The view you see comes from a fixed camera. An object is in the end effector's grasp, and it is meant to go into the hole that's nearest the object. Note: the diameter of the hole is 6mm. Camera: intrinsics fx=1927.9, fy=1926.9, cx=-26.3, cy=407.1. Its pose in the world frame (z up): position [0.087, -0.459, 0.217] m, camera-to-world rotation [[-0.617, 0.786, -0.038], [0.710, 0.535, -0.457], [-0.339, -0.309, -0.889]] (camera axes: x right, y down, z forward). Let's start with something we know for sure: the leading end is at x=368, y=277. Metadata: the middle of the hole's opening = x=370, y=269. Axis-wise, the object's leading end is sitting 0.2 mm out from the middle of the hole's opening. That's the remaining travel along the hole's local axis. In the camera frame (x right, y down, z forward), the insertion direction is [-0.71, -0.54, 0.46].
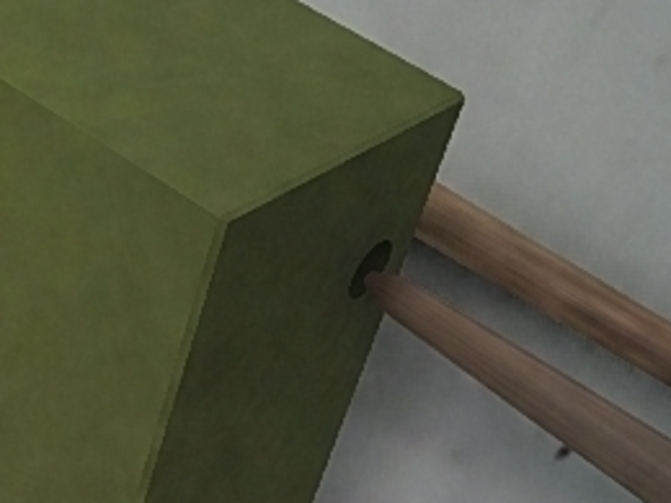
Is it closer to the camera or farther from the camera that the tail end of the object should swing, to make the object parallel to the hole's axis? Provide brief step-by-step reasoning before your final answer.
If it were straight, the object would be seen about 70° from end-on
It's seen about 68° from end-on
Its tail end leans 70 - 68 = 2° closer to the camera, so its leading end points farther from the camera
=> Farther
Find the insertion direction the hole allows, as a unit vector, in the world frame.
[0.00, -1.00, 0.00]
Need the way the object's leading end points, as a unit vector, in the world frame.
[-0.03, -1.00, -0.03]
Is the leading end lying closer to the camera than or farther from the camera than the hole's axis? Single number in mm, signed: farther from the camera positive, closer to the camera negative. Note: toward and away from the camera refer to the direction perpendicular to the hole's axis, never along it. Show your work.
Leading end at x=368, y=277, hole at x=370, y=269
Gap along the axis ≈ 0.2 mm
Pushed straight in, it lands at x=366, y=276
Its miss has a component of 0.8 px farther from the camera
Scale that way ≈ 3.84 px/mm
Offset = 0.8 / 3.84 = 0.2 mm
=> 0.2
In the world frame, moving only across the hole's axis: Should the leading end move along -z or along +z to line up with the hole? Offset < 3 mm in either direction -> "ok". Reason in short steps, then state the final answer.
Move down in the image ≈ -0.7 mm, along [0.97, 0.00, -0.23]
Move farther from the camera ≈ -0.2 mm, along [-0.23, 0.00, -0.97]
z: -0.7 × -0.23 + -0.2 × -0.97 = 0.4 mm
=> ok
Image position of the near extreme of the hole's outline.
x=360, y=263
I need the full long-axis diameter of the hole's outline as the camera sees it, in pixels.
69 px
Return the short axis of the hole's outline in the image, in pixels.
23 px
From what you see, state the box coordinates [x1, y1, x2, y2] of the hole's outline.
[348, 240, 391, 298]
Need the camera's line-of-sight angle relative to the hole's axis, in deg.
70°
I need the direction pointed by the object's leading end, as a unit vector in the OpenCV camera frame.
[-0.68, -0.55, 0.49]
